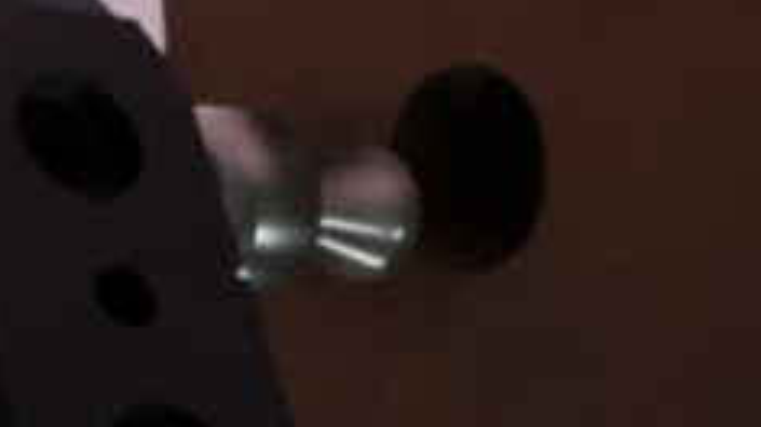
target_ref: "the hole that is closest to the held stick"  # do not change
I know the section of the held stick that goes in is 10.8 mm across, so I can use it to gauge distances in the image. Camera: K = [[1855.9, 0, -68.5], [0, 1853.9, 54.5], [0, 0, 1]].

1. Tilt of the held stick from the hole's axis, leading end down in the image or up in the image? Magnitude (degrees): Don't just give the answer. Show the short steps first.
Leading end at (383, 212)
10 mm back along its center line: (264, 207)
If it were straight, that would be at (260, 207)
The difference has a component of 0.6 px up in the image
At about 16.19 px/mm, that's 0.6 / 16.19 = 0.0 mm
Its rear end leans asin(0.0 / 10) = 0° that way
=> 0°

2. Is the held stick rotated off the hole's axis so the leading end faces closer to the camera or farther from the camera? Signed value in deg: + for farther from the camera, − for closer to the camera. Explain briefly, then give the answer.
Leading end at (383, 212)
10 mm back along its center line: (264, 207)
If it were straight, that would be at (260, 207)
The difference has a component of 3.4 px closer to the camera
At about 10.29 px/mm, that's 3.4 / 10.29 = 0.3 mm
Its rear end leans asin(0.3 / 10) = 2° that way, so its leading end points farther from the camera
=> 2

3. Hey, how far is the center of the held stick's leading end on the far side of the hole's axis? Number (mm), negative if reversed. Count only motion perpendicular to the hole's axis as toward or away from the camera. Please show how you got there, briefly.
Leading end at (383, 212), hole at (462, 169)
Gap along the axis ≈ 4.9 mm
Pushed straight in, it lands at (440, 214)
Its miss has a component of 20.6 px farther from the camera
Scale that way ≈ 11.09 px/mm
Offset = 20.6 / 11.09 = 1.9 mm
=> 1.9
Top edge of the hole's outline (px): (465, 61)
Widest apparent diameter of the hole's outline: 215 px
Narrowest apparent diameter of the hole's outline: 157 px
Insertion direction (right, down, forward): [0.88, 0.07, 0.48]
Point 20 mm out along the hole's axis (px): (214, 155)
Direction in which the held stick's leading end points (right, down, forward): [0.86, 0.08, 0.50]
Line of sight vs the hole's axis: 45°
